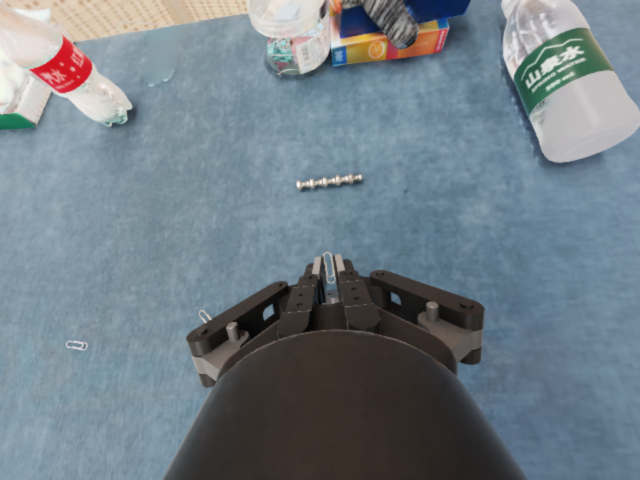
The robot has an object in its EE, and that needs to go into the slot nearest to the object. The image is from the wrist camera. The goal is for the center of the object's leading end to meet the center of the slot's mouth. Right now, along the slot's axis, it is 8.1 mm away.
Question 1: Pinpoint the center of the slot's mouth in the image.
(333, 293)
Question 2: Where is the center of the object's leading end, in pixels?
(331, 283)
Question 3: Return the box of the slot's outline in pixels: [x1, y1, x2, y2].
[327, 292, 339, 295]
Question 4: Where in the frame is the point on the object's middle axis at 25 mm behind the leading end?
(328, 255)
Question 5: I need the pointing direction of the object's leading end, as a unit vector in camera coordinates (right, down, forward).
[0.13, 0.95, 0.28]
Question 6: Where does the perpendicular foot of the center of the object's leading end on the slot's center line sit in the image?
(331, 284)
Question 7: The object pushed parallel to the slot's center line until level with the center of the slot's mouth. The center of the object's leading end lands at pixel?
(333, 292)
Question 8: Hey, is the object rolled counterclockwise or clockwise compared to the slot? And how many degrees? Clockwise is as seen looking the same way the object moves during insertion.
Hard to tell from this view: probably between 21 deg clockwise and 27 deg counterclockwise. I'd look again from closer, or from another side.
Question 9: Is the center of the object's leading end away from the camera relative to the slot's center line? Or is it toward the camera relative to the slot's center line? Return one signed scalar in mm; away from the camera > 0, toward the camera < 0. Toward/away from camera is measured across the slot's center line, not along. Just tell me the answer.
2
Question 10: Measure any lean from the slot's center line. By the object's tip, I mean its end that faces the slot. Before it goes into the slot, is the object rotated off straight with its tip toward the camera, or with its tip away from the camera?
It's rotated with its tip away from the camera.
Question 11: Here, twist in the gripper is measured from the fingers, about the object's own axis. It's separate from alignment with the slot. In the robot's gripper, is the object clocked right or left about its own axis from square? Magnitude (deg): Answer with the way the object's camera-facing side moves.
Can't tell exactly from this view: probably between 21 deg left and 27 deg right. I'd look again from closer, or from another side.
